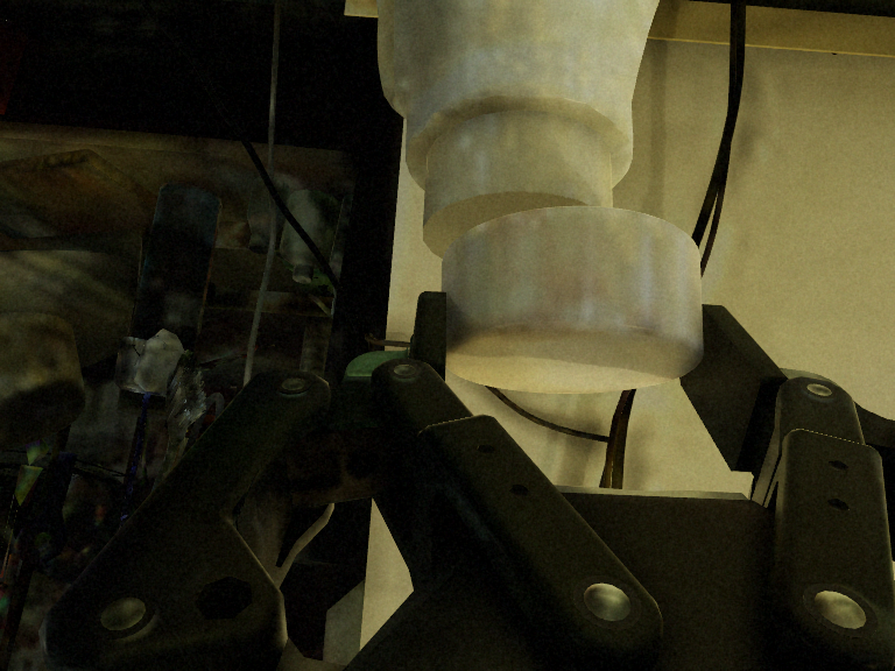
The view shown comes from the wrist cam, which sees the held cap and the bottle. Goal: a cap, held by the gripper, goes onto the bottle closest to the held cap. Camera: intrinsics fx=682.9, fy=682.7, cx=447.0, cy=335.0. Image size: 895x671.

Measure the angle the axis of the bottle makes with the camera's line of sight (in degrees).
64
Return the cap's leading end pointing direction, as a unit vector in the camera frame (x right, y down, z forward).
[0.04, -0.95, 0.30]
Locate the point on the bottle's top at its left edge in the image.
(422, 241)
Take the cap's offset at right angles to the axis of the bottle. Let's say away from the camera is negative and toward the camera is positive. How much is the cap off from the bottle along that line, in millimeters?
+25 mm
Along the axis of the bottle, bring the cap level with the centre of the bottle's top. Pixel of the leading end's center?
(565, 195)
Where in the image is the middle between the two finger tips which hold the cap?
(563, 326)
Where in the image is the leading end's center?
(566, 262)
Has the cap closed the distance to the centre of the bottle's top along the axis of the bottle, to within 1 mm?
No
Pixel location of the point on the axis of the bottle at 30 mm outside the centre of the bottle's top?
(516, 336)
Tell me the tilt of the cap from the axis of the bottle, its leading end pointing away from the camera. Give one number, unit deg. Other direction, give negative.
0
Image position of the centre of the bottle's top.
(516, 239)
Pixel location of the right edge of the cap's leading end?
(696, 261)
